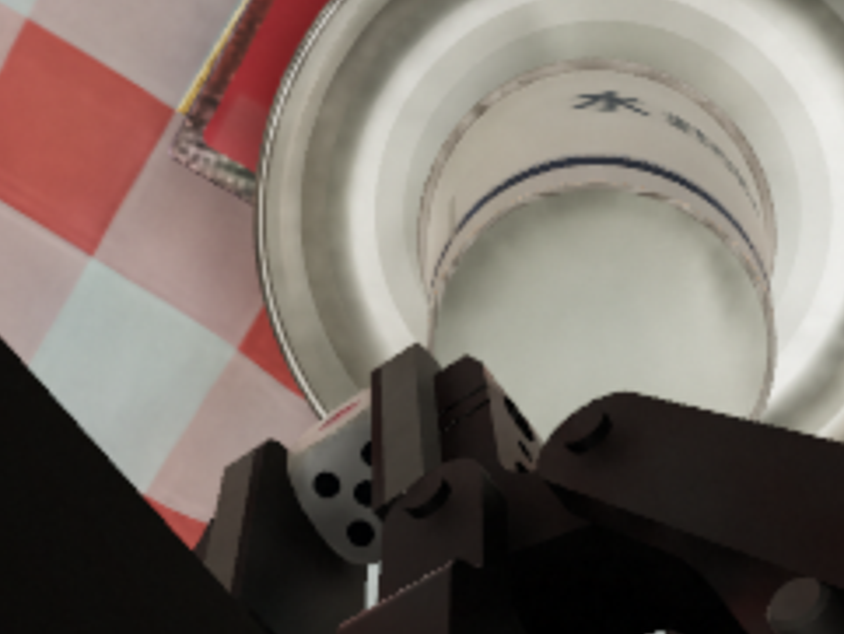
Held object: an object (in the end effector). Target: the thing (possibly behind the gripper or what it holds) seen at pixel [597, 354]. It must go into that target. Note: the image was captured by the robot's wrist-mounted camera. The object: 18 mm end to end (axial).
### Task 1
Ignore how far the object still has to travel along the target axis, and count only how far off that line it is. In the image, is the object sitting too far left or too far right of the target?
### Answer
Left
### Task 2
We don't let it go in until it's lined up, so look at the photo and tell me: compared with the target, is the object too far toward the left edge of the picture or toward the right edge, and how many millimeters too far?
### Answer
Toward the left edge, 27.0 mm
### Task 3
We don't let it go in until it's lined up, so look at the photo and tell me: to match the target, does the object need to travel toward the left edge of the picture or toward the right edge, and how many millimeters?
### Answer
Toward the right edge, 27.0 mm
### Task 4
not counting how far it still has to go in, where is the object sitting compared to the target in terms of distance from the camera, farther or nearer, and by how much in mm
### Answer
farther, 9.6 mm
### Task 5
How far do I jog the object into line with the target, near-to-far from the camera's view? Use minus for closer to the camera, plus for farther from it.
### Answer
-9.6 mm
